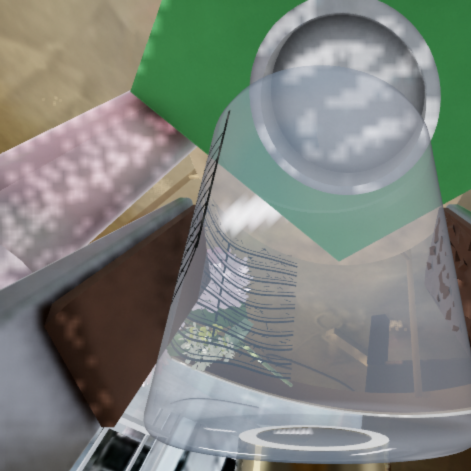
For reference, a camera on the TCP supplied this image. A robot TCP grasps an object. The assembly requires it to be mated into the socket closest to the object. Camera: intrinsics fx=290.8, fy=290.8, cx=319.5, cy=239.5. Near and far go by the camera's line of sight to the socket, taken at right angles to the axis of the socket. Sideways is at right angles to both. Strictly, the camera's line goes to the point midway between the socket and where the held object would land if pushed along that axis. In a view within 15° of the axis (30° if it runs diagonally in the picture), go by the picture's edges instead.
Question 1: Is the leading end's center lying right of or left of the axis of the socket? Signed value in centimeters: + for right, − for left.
0.0
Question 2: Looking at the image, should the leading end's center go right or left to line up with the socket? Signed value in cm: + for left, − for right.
0.0
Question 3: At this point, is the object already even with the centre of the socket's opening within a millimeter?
no
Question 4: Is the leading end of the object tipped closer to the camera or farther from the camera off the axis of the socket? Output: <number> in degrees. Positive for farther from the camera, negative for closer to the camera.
-15
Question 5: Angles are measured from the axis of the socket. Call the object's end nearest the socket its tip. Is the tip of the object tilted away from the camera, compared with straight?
No
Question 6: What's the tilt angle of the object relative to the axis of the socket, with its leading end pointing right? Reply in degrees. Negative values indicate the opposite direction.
-17
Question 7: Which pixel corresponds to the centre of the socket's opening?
[339, 116]
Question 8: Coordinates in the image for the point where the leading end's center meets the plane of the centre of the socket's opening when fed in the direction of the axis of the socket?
[339, 117]
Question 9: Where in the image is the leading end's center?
[321, 159]
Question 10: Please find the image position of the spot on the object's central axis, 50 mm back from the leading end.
[317, 313]
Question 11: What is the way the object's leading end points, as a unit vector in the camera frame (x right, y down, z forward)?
[0.02, -0.90, 0.44]
